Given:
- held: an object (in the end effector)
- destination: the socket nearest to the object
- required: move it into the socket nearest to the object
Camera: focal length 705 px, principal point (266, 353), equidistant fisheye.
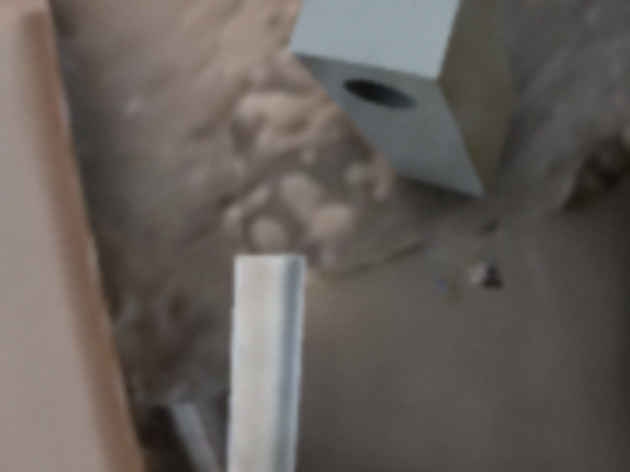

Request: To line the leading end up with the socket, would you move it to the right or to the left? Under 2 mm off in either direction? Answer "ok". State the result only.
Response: right
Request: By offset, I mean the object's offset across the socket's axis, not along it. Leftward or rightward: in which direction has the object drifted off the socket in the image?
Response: Leftward
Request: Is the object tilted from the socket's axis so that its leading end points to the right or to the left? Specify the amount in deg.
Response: 15° left
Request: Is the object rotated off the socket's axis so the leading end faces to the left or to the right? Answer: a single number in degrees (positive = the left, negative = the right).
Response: 15
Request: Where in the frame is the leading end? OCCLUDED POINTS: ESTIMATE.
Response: (271, 253)
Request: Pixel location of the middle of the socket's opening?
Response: (380, 94)
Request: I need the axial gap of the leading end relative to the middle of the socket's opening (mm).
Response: 28.7
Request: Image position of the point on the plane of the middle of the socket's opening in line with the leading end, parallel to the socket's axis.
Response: (325, 77)
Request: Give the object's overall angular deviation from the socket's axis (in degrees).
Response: 15
